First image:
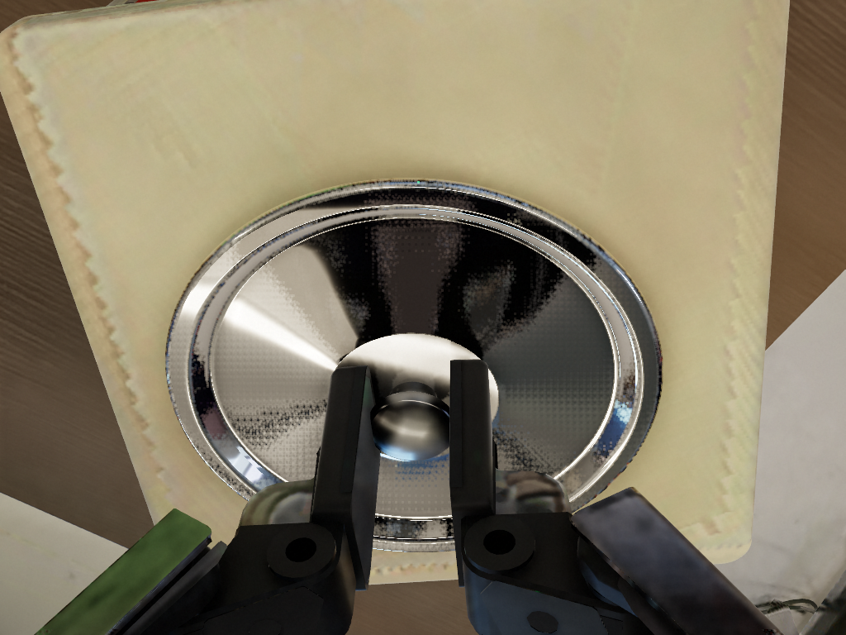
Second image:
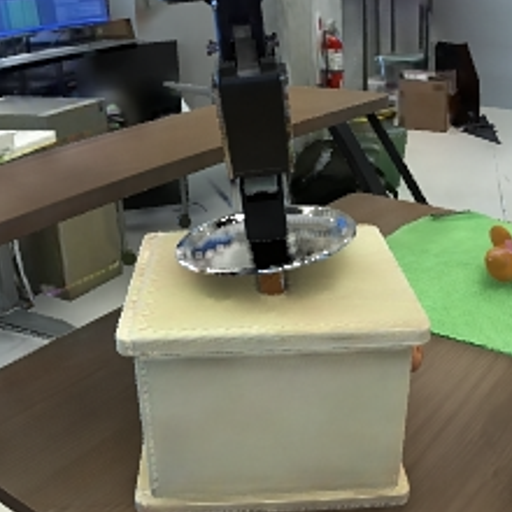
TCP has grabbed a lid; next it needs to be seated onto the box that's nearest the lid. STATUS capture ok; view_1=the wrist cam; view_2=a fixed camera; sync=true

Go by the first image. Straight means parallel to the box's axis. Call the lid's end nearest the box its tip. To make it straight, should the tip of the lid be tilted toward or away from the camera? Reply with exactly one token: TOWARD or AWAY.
AWAY
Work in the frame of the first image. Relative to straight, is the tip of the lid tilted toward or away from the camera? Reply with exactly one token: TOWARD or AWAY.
TOWARD
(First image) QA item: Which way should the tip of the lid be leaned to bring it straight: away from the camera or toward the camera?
The tip should be leaned 7° away from the camera.
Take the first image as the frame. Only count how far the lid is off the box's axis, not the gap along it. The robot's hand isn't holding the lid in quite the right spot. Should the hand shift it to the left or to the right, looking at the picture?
It should shift it to the right.
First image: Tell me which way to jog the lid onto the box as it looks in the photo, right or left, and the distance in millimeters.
Right, 0.9 millimeters
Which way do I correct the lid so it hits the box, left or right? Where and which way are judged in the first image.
right
